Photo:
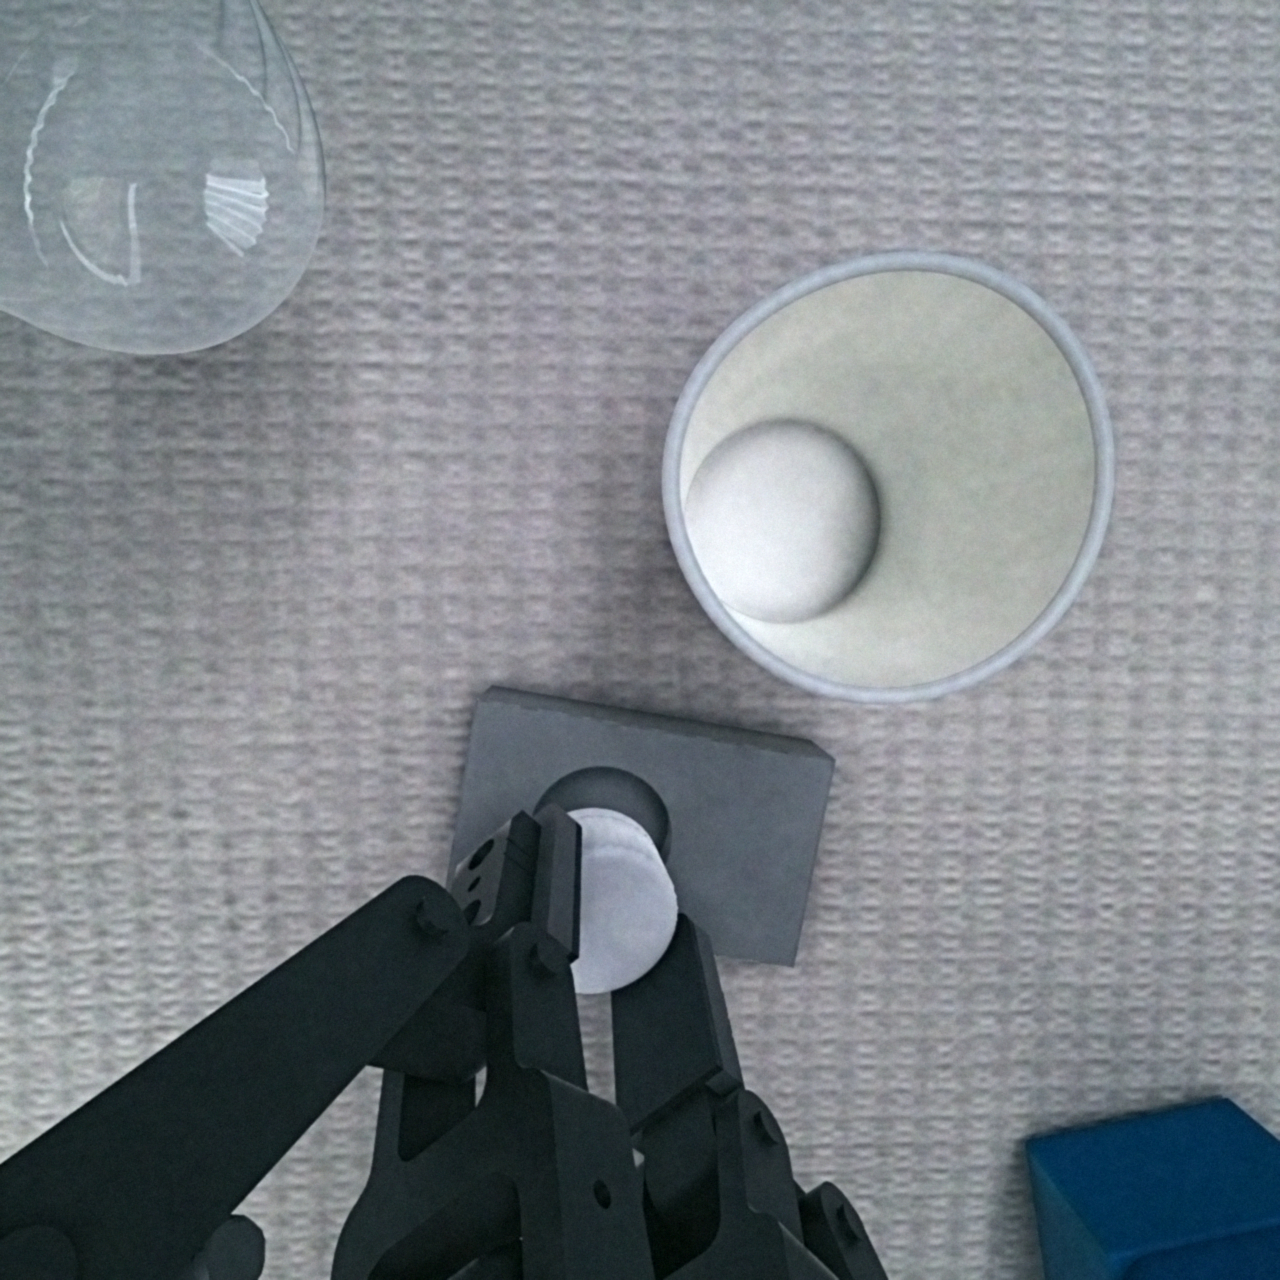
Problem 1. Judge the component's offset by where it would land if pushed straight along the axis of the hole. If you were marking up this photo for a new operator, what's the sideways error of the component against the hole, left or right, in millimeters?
Left, 2 mm

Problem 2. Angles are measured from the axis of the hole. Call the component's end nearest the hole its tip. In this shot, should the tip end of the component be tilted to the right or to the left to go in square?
It should be tilted to the right.

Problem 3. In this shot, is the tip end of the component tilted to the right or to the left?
It's tilted to the left.

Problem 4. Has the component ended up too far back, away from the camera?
Yes

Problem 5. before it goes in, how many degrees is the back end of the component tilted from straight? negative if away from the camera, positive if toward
-6°

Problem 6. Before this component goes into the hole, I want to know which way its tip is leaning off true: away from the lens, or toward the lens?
Toward the lens
